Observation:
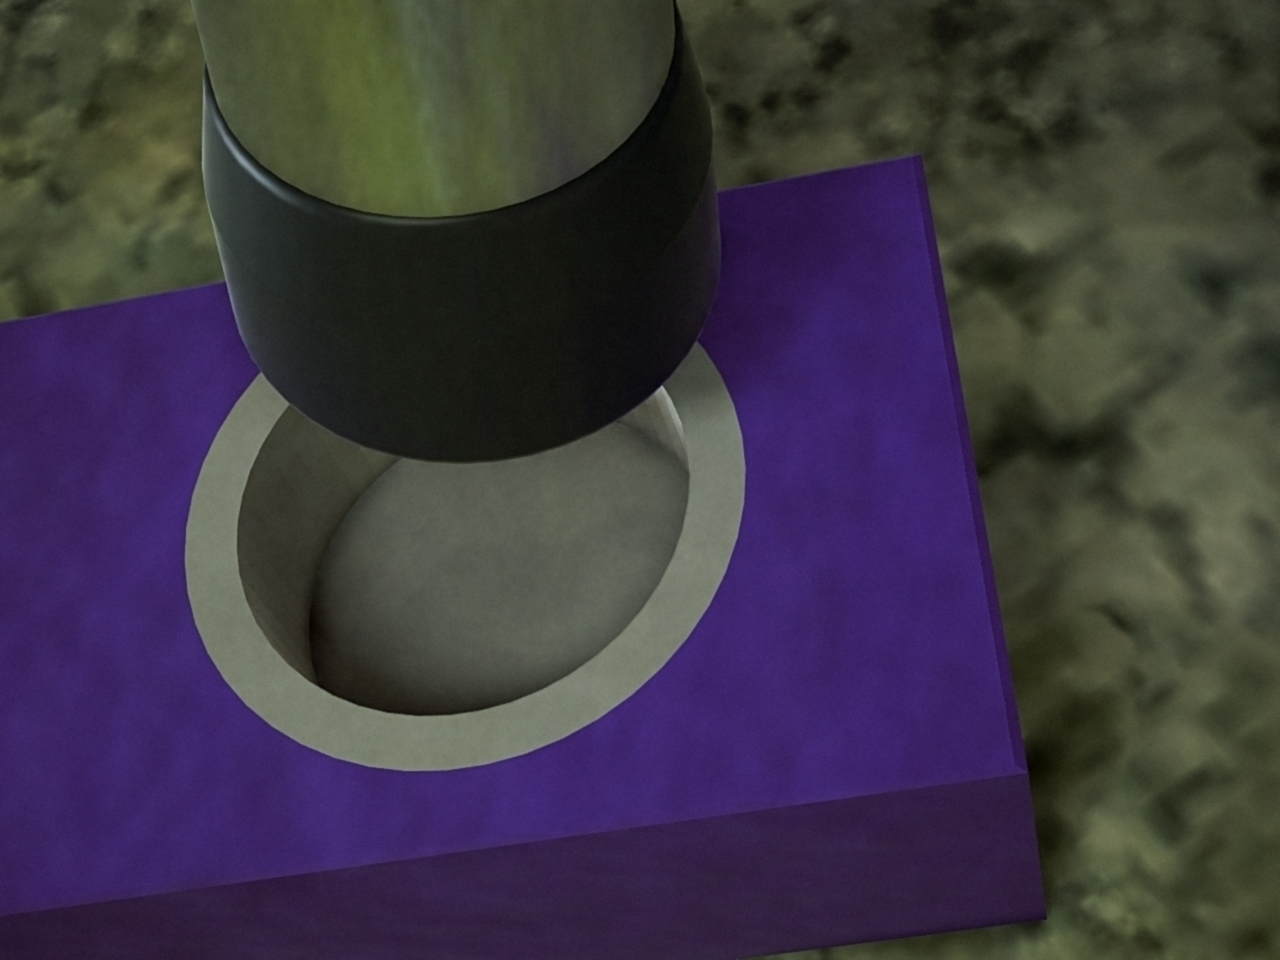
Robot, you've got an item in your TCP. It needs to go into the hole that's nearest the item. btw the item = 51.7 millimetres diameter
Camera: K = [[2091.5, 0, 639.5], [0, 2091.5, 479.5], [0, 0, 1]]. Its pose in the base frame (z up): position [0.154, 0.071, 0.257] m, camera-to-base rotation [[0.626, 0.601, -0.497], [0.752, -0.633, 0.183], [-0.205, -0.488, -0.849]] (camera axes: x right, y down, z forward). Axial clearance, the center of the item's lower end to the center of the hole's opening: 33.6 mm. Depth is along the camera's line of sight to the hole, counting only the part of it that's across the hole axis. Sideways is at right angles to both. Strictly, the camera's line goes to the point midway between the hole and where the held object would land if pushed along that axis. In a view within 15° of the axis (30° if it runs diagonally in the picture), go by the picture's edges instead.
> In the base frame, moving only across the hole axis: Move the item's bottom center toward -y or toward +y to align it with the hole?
-y
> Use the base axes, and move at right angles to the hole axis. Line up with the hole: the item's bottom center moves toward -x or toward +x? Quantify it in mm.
-x, 1 mm
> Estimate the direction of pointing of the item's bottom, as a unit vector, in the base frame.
[-0.08, -0.16, -0.98]
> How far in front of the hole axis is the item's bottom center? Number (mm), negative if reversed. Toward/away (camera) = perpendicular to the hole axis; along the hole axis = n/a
-3
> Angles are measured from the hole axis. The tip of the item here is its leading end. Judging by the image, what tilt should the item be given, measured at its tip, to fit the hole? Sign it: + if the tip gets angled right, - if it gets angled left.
10.2°
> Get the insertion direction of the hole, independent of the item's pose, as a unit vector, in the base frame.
[0.00, 0.00, -1.00]
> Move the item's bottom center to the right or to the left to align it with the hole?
left
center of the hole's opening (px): (459, 498)
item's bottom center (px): (477, 266)
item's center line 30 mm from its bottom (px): (447, 68)
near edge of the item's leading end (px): (575, 449)
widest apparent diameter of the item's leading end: 486 px
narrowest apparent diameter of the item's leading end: 382 px
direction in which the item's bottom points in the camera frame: [0.03, 0.53, 0.85]
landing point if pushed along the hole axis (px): (553, 427)
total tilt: 10.4°
